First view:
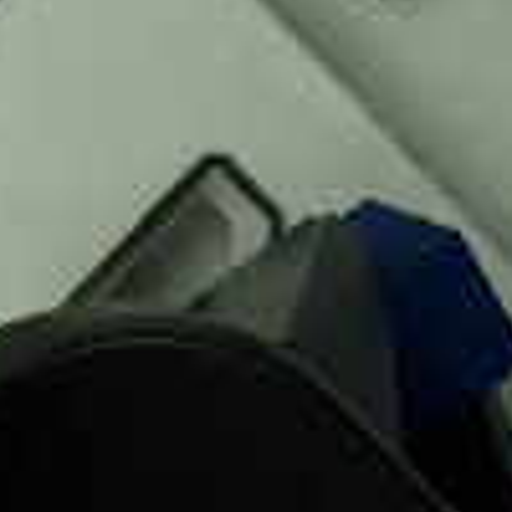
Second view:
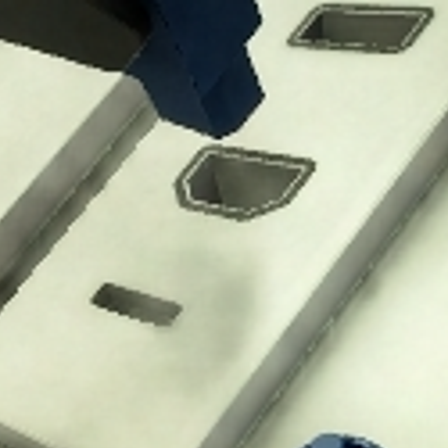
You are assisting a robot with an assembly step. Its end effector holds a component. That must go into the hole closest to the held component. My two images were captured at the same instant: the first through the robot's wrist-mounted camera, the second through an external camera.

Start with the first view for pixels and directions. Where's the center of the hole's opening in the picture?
(186, 283)
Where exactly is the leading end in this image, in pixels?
(255, 307)
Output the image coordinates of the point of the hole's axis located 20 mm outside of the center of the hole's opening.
(242, 296)
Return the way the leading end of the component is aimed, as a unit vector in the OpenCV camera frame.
[-0.32, -0.05, 0.95]
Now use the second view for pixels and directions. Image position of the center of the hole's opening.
(236, 182)
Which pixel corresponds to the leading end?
(206, 107)
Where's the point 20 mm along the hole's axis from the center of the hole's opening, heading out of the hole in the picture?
(204, 62)
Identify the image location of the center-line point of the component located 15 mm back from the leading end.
(163, 14)
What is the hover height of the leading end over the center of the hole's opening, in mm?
15.3 mm
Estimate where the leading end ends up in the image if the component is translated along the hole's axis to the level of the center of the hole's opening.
(231, 195)
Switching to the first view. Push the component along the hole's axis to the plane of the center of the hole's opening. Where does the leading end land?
(211, 296)
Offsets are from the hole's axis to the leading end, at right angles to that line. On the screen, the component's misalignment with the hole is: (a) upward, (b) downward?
(b) downward
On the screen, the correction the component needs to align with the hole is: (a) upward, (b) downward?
(a) upward
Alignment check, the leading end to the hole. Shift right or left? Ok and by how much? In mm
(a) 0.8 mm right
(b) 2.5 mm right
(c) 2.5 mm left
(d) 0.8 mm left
c
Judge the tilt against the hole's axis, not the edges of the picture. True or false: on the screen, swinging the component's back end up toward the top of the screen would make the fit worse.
False
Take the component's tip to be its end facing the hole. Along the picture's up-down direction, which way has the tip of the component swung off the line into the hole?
Upward
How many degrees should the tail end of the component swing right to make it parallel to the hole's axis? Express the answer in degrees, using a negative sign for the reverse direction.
-6
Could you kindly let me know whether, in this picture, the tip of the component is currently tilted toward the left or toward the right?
The tip is tilted toward the left.
